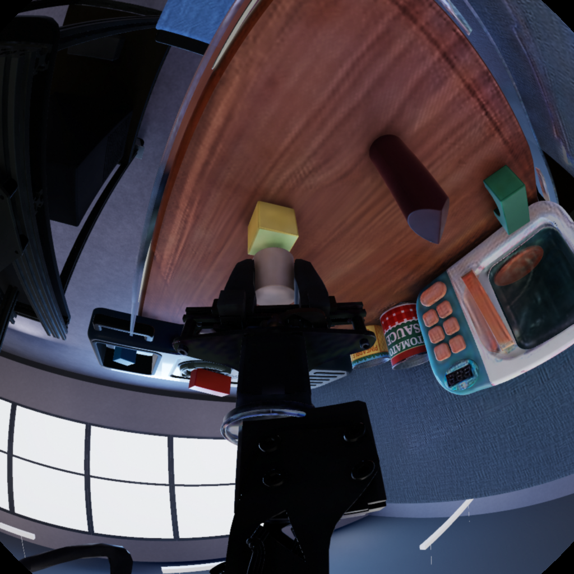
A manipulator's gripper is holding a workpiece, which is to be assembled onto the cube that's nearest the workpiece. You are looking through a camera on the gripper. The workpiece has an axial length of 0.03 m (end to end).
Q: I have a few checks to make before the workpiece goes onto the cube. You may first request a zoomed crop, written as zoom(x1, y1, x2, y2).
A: zoom(220, 210, 330, 320)
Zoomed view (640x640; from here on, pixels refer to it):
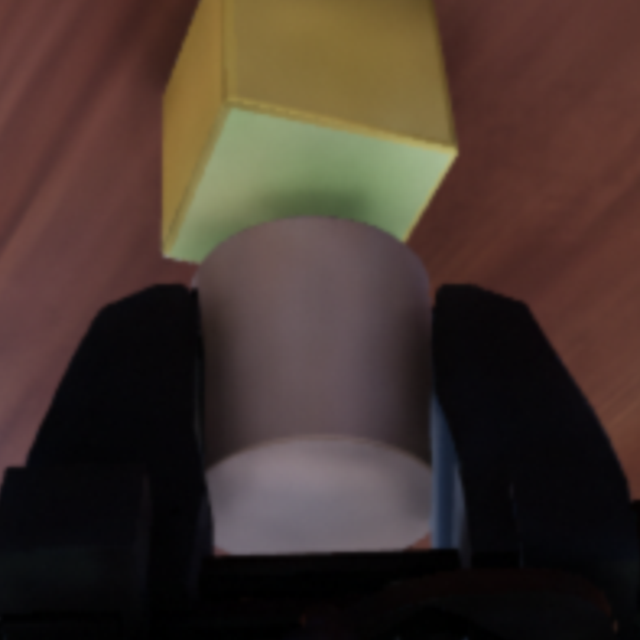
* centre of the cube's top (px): (306, 206)
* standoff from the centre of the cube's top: 11 mm
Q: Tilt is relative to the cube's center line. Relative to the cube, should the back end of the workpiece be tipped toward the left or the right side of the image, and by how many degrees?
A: Toward the right side, 2 degrees
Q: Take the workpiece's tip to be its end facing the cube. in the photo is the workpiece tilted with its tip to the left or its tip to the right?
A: right
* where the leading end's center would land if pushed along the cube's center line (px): (305, 226)
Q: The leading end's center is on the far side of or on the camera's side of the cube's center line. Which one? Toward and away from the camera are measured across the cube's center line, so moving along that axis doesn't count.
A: far side
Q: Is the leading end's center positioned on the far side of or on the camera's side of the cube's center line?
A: far side
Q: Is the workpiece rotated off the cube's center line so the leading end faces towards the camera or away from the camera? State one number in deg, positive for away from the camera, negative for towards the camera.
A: -1
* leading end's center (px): (310, 292)
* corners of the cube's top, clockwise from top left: (224, 98), (464, 150), (375, 298), (158, 260)
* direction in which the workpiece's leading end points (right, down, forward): [-0.05, -0.85, 0.53]
